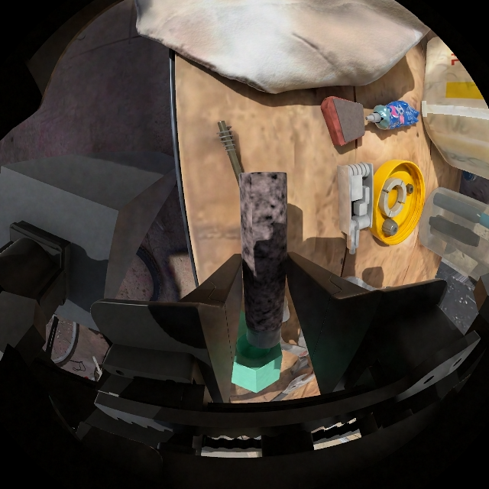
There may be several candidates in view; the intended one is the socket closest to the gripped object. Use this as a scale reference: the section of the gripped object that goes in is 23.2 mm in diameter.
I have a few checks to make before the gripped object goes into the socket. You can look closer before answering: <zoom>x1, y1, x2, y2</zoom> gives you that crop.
<zoom>160, 220, 340, 400</zoom>
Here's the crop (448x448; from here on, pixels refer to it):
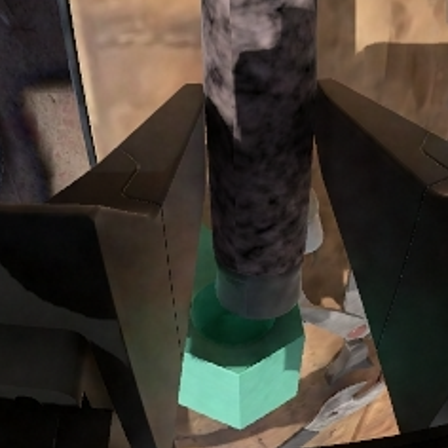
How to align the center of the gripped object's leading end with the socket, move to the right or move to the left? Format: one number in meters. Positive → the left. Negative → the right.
+0.0068
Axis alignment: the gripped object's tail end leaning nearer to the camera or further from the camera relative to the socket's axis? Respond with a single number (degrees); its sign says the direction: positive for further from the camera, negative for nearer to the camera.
+9
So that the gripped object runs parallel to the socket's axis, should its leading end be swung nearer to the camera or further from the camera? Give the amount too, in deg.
9° further
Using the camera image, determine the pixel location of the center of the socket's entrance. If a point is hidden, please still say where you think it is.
[233, 310]
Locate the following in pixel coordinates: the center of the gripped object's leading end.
[258, 292]
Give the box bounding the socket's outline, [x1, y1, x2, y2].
[190, 278, 276, 345]
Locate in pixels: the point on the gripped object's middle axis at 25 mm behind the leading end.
[259, 216]
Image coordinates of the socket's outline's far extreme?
[233, 278]
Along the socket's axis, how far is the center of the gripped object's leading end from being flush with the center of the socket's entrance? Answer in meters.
0.0083 m
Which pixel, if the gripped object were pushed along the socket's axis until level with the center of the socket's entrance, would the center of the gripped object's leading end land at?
[258, 310]
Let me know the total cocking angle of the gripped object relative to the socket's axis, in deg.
9
